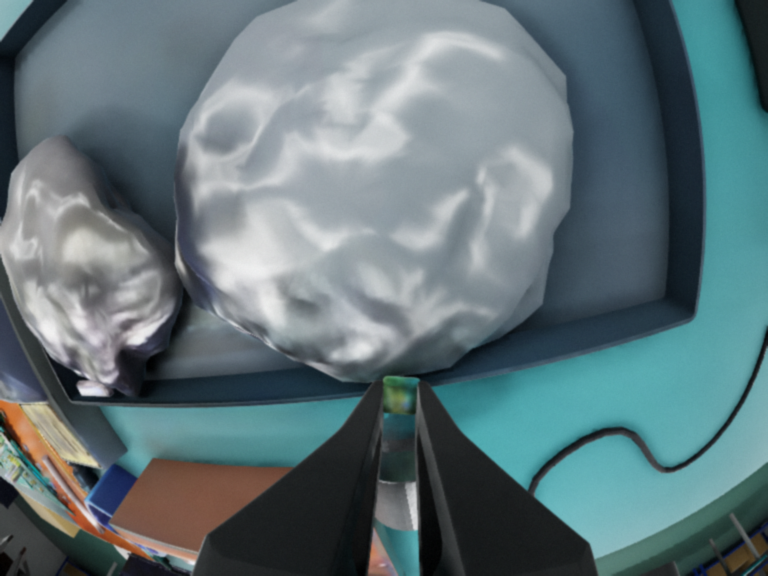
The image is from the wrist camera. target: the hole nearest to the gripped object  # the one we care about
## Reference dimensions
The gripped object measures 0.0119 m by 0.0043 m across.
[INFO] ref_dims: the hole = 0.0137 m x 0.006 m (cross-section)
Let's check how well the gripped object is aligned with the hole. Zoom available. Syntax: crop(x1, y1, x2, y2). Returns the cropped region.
crop(340, 350, 470, 480)
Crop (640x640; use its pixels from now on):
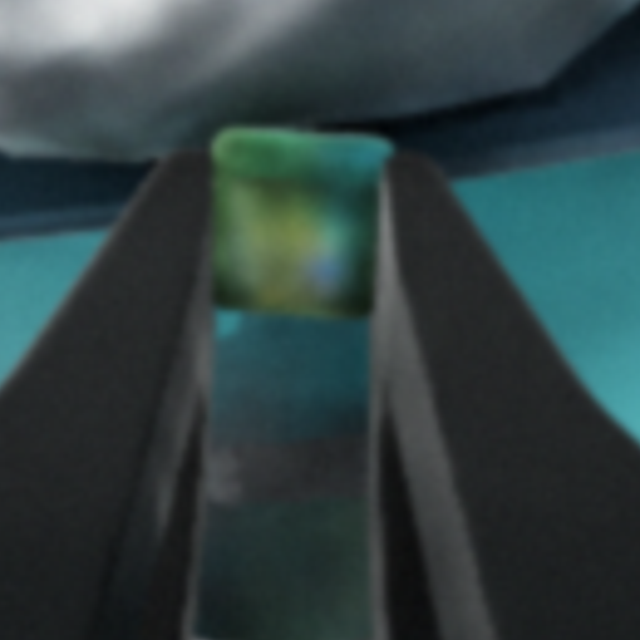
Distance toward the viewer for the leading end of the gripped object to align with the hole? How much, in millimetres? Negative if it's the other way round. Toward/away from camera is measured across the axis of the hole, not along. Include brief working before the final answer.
Leading end at (291, 304), hole at (301, 469)
Gap along the axis ≈ 12.5 mm
Pushed straight in, it lands at (313, 431)
Its miss has a component of 35.1 px away from the viewer
Scale that way ≈ 9.73 px/mm
Offset = 35.1 / 9.73 = 3.6 mm
Answer: 3.6
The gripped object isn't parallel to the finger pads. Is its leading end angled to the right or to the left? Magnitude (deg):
left, 2°
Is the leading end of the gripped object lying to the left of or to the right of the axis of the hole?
right
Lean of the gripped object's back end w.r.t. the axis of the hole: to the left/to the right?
right
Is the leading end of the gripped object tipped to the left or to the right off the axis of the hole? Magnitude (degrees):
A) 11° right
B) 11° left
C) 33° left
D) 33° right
B
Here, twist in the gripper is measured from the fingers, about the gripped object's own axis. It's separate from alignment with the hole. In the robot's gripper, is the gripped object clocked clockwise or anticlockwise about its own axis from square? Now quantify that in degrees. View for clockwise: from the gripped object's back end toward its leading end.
clockwise, 1°
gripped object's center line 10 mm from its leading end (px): (302, 188)
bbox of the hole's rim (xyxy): [204, 433, 400, 505]
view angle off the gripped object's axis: 49°
